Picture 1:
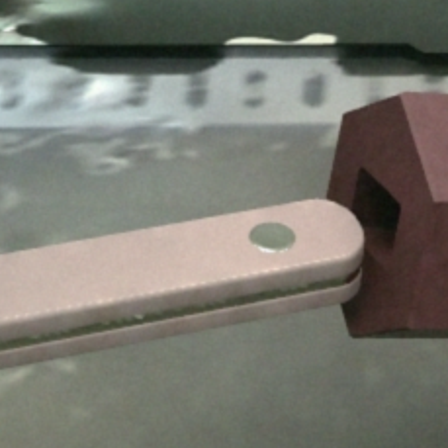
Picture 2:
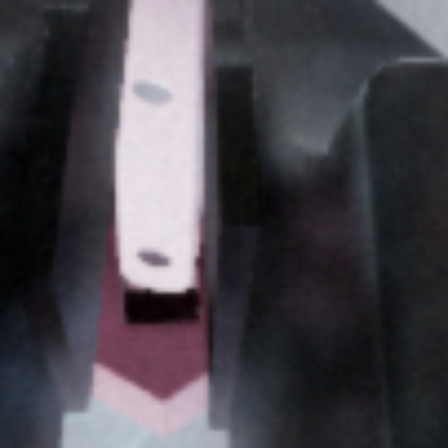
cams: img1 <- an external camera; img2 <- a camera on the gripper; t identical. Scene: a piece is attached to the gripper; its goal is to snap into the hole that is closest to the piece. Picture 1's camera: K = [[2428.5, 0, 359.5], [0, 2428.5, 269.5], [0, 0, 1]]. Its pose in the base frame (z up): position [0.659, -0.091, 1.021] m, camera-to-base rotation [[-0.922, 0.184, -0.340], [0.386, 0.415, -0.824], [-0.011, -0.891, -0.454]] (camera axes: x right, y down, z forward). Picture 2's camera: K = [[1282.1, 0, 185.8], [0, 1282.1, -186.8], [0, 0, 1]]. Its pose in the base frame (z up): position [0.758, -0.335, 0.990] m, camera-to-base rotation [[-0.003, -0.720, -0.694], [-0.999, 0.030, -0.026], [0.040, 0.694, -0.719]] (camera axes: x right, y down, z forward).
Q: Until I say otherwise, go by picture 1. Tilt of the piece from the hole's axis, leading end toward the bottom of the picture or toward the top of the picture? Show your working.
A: Leading end at (358, 245)
30 mm back along its center line: (120, 288)
If it were straight, that would be at (124, 241)
The difference has a component of 47.1 px toward the bottom of the picture
At about 8.6 px/mm, that's 47.1 / 8.6 = 5.5 mm
Its rear end leans asin(5.5 / 30) = 11° that way, so its leading end points toward the top of the picture
=> up
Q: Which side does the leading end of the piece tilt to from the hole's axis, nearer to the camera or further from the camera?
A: nearer
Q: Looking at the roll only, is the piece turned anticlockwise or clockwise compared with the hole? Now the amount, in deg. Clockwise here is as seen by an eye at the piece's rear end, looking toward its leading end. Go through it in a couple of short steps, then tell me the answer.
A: Across its leading end, its midline runs from (355, 269) to (361, 220)
Matched to the hole, that would run from (358, 273) to (358, 216)
So it's rolled about 15° clockwise
=> 15° clockwise
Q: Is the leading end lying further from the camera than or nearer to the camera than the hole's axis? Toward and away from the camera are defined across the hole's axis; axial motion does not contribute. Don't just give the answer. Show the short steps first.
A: Picture 1: leading end at (358, 245), hole at (373, 217)
Picture 2: leading end at (160, 269), hole at (161, 295)
Let g be the gap along the axis, d the offset away from picture 1's camera, and s the offset downward in picture 1
s ≈ 3.4 mm
In picture 1 it looks 1.8 mm out along the axis: 0.9 g + 0.43 d = 1.8
In picture 2 it looks 0.0 mm across the axis (right is positive): 0.93 d - 0.38 s = 0.0
Solving: g = 1.3 mm, d = 1.4 mm
=> further
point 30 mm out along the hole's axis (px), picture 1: (139, 212)
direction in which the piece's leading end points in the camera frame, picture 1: [0.93, -0.17, 0.33]
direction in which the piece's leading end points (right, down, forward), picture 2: [-0.01, 0.71, 0.70]
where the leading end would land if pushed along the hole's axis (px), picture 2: (160, 271)
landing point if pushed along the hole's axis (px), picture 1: (368, 245)
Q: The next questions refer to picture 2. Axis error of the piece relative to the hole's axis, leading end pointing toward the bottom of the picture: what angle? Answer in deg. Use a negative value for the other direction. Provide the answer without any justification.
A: 12
